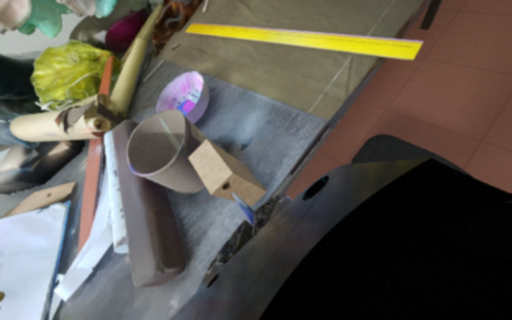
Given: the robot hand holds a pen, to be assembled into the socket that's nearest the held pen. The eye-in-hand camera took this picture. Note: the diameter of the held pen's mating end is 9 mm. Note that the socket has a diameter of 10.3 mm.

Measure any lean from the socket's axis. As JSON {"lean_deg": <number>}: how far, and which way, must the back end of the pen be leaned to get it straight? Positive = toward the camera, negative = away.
{"lean_deg": 6}
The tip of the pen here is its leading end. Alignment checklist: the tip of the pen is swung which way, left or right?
left
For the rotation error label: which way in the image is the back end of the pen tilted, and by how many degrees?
Right, 4°
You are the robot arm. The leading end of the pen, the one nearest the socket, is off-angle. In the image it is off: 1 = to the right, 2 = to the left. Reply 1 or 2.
2
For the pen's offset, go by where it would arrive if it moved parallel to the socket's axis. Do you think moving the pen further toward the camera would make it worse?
Yes
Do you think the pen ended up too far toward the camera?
Yes
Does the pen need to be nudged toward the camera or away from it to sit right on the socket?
Away from it
